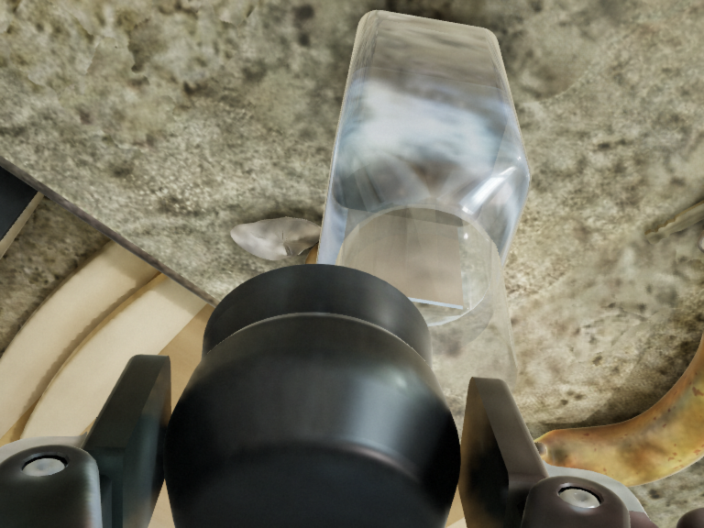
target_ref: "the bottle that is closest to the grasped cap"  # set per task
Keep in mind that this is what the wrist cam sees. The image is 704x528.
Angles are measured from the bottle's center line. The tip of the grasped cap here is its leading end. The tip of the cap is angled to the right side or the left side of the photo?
It is angled to the left side.

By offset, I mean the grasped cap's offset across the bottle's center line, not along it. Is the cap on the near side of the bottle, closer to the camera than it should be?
Yes

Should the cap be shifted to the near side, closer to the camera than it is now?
No

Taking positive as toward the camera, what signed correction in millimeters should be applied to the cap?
-11.1 mm

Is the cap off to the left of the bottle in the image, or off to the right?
It's off to the left.

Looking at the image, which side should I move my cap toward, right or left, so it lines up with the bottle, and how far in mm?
Right, 21.8 mm

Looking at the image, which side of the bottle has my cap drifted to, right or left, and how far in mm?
Left, 21.8 mm
